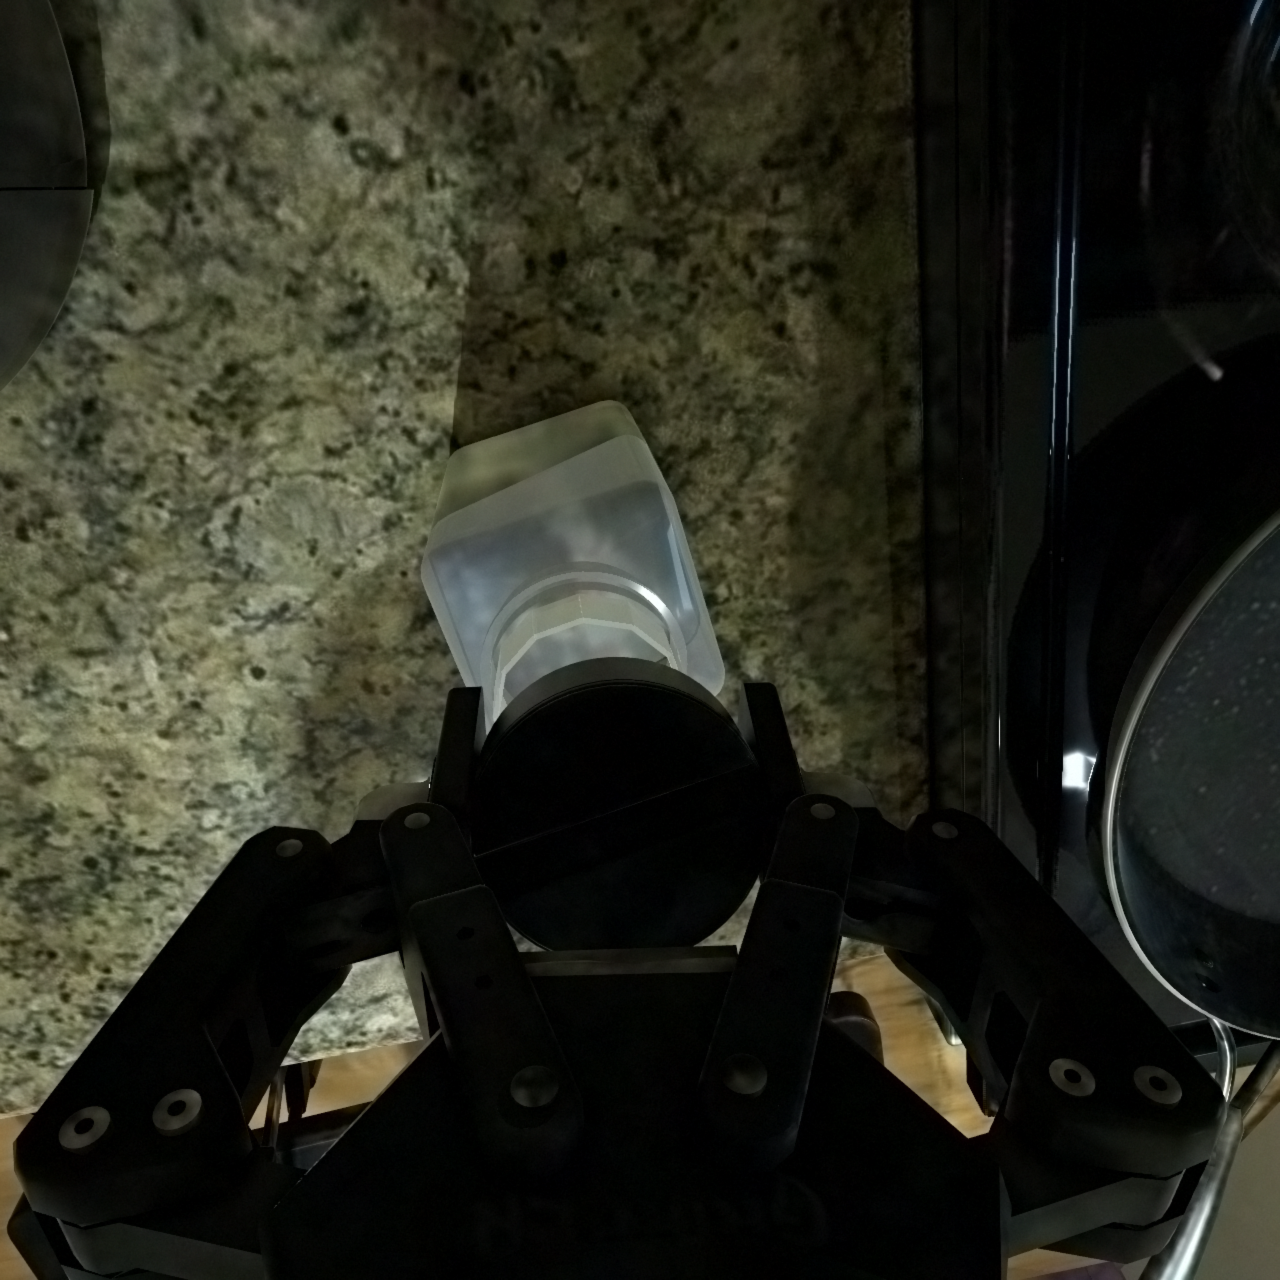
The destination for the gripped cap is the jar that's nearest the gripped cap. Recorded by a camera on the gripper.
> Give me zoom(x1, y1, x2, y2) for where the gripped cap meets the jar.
zoom(260, 370, 910, 1020)
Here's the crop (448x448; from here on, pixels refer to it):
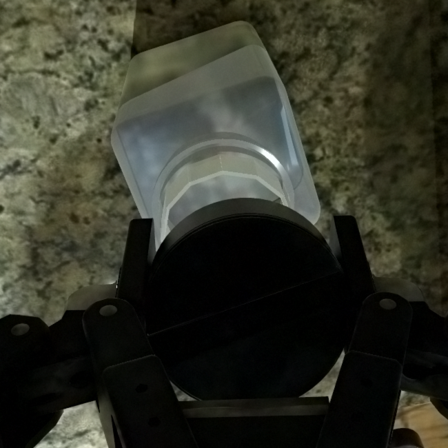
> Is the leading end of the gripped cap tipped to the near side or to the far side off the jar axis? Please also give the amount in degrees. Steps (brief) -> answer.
Leading end at (244, 288)
20 mm back along its center line: (248, 318)
If it were straight, that would be at (250, 330)
The difference has a component of 11.5 px to the near side
At about 3.3 px/mm, that's 11.5 / 3.3 = 3.5 mm
Its back end leans asin(3.5 / 20) = 10° that way, so its leading end points to the far side
Answer: far side, 10°
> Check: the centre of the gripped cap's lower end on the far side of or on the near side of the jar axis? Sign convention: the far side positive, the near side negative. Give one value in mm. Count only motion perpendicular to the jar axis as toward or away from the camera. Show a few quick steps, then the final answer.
Leading end at (244, 288), jar at (228, 232)
Gap along the axis ≈ 51.0 mm
Pushed straight on, it lands at (231, 210)
Its miss has a component of 21.8 px to the near side
Scale that way ≈ 2.57 px/mm
Offset = 21.8 / 2.57 = 8.5 mm
Answer: -8.5
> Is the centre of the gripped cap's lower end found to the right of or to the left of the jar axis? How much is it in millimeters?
right, 2.2 mm
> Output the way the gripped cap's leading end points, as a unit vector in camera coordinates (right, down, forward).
[-0.09, -0.23, 0.97]
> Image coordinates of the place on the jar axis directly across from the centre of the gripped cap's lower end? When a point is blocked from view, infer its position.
(240, 315)
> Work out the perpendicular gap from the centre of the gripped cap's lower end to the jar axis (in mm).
8.8 mm
